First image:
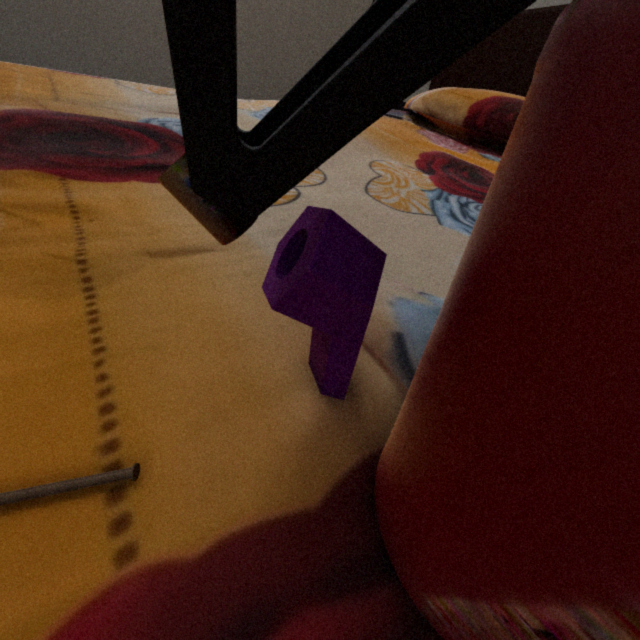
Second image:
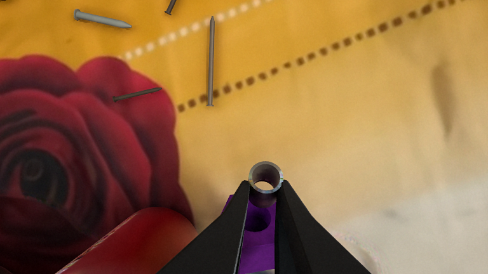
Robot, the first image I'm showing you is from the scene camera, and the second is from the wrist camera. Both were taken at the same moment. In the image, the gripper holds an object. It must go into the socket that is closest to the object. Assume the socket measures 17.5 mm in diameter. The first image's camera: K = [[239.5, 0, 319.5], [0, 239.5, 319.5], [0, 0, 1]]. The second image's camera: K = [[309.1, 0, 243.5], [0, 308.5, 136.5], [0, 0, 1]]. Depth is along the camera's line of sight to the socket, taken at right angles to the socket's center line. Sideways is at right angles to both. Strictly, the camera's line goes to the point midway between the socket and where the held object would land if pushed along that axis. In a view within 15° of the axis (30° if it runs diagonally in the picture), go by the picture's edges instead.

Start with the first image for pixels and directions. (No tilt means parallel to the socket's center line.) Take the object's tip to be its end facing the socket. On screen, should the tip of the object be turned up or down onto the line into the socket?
up
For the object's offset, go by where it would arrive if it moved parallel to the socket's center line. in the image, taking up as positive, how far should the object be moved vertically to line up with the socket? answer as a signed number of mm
+1.1 mm
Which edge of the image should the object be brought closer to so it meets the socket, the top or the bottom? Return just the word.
top
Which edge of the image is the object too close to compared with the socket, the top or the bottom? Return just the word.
bottom
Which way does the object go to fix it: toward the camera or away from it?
Toward the camera, 3.4 mm.
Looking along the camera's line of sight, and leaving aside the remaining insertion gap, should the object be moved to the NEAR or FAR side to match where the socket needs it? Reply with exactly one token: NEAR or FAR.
NEAR
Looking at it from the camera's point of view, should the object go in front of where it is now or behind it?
front
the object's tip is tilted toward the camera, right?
no
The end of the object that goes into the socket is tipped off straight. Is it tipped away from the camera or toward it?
away
